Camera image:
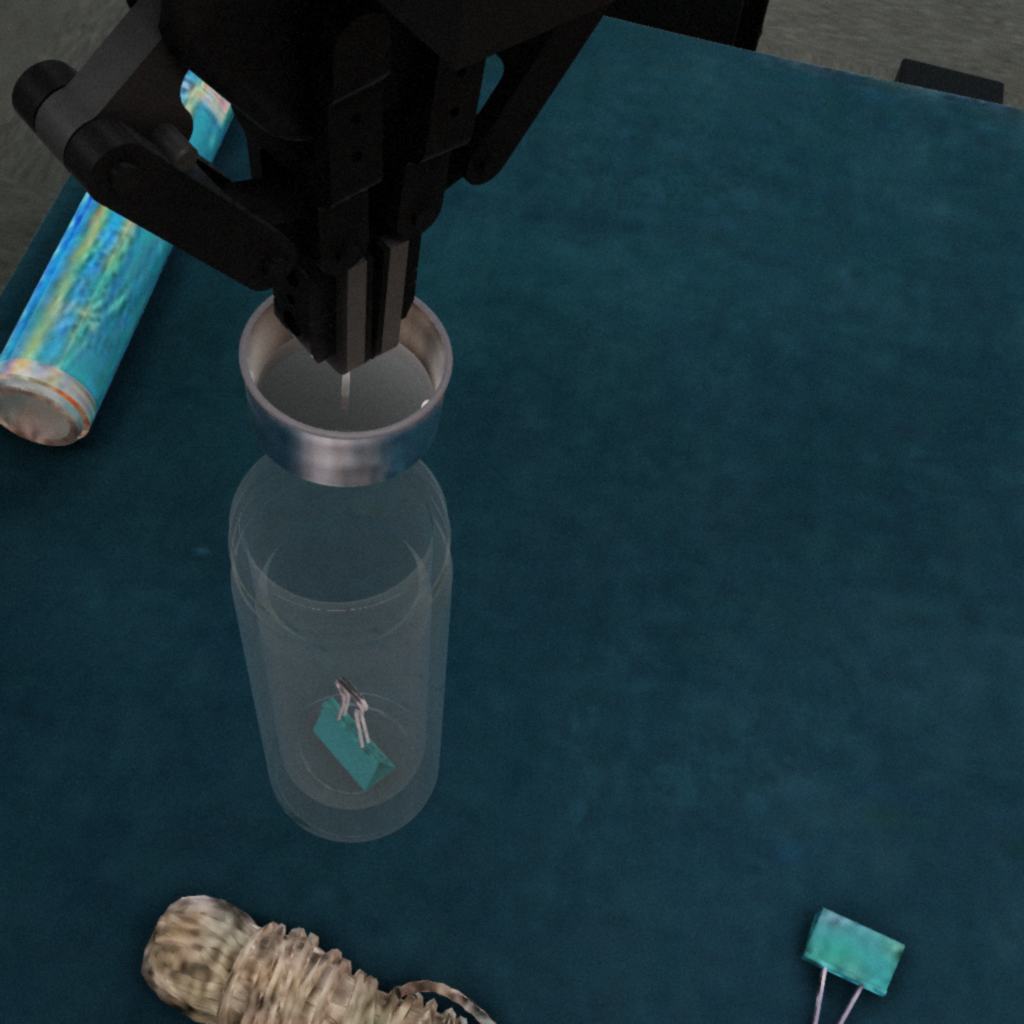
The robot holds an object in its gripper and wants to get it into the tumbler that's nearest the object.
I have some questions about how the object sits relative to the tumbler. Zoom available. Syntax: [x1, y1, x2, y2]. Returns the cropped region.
[110, 190, 590, 670]
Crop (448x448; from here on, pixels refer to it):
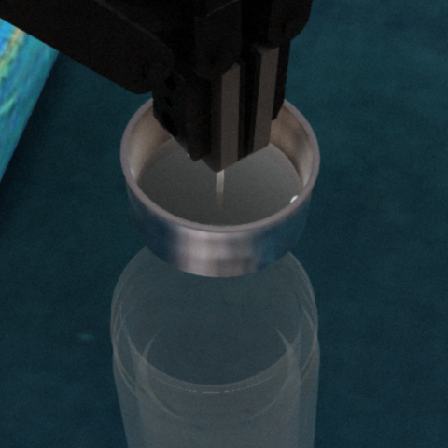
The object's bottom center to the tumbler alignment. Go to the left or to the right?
Left
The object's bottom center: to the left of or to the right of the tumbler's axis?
Right
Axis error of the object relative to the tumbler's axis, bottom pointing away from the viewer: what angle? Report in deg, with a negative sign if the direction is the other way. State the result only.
-2
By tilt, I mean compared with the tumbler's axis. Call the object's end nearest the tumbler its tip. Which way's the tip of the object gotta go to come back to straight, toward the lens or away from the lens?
Away
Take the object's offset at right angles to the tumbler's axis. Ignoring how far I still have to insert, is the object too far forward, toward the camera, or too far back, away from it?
It's too far forward.
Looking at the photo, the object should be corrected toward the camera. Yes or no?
No
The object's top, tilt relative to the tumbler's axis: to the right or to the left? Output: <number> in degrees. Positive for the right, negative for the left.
3
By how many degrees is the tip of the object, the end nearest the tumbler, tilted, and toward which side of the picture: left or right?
3° to the left
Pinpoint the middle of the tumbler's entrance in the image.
(213, 304)
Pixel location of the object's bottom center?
(219, 204)
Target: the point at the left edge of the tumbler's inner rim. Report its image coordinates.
(122, 310)
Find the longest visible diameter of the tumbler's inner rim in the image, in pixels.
180
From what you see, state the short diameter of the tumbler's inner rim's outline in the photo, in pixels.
152
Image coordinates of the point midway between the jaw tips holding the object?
(218, 118)
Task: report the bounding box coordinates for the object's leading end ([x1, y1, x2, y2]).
[129, 137, 307, 277]
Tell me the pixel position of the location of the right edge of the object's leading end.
(307, 203)
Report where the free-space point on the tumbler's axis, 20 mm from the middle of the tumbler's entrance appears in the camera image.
(211, 268)
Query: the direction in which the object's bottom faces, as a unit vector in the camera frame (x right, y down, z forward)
[-0.12, 0.56, 0.82]
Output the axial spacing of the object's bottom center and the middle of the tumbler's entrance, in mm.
54.3
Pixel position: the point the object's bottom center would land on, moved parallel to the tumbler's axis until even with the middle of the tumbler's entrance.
(224, 310)
